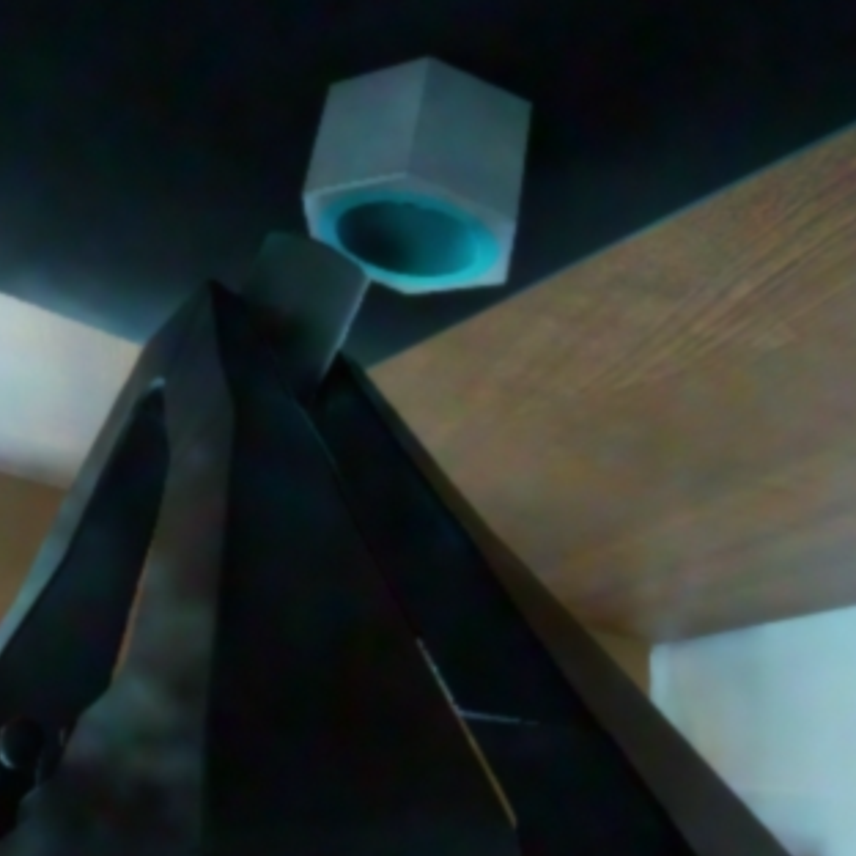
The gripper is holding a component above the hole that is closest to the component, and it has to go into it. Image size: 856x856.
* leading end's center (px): (320, 254)
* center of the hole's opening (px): (406, 241)
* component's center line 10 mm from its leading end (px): (287, 325)
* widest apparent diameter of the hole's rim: 147 px
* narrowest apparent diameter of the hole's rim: 72 px
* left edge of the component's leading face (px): (270, 231)
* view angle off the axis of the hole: 60 degrees
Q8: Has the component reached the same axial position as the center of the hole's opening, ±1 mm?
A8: no
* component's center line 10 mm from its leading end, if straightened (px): (303, 324)
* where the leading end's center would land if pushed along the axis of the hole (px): (330, 210)
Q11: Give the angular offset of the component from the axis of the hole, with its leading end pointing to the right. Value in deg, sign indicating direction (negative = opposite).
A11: +12
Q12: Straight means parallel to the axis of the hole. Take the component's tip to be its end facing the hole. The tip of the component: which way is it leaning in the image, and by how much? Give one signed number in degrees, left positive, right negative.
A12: -12°
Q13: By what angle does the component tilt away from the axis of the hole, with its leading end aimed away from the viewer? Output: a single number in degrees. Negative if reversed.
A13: -14
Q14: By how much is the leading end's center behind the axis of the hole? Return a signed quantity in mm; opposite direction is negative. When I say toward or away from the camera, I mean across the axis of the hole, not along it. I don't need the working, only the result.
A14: -4
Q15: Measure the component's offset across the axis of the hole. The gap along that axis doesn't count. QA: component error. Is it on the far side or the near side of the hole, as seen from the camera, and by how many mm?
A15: Near side, 4 mm
